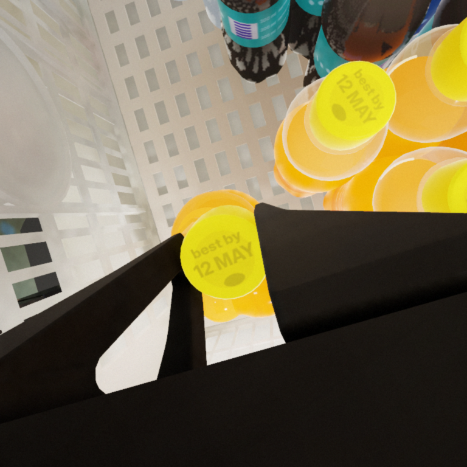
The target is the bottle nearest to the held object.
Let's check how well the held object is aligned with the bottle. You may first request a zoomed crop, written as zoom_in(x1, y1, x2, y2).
zoom_in(140, 140, 330, 330)
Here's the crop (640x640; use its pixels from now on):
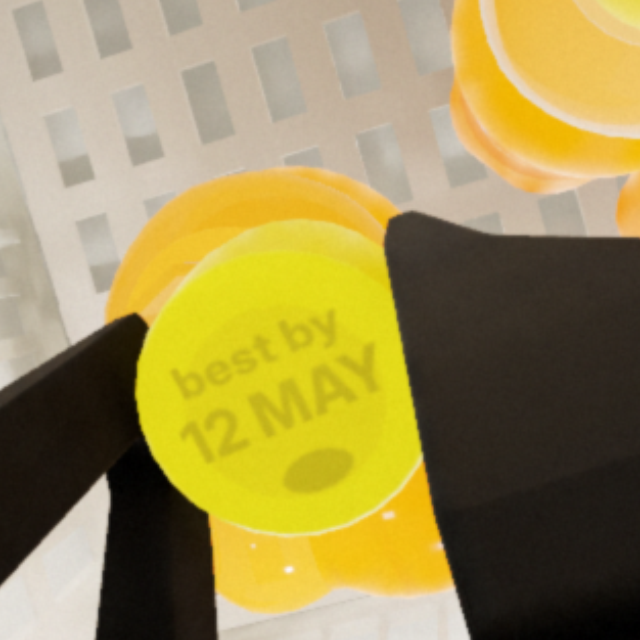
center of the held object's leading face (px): (302,345)
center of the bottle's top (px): (208,355)
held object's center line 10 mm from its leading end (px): (292,373)
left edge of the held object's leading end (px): (175,345)
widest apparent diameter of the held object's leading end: 255 px
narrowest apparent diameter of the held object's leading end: 242 px
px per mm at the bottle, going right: 8.2
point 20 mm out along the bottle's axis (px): (161,379)
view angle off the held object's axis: 17°
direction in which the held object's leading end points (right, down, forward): [0.08, -0.25, 0.97]
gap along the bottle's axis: 9.0 mm
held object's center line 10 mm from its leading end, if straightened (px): (288,356)
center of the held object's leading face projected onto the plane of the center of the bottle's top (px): (312,336)
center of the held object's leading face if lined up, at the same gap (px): (189,364)
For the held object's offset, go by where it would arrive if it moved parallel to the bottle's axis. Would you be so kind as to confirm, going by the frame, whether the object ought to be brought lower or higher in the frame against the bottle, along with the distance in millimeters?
Lower, 2.3 mm
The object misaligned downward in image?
No
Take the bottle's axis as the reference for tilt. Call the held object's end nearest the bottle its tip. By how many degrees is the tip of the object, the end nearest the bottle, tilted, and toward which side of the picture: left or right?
3° to the left
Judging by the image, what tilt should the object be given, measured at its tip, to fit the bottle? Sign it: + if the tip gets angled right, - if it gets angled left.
3°
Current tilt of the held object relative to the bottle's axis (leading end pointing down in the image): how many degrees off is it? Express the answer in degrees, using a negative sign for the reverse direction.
-10
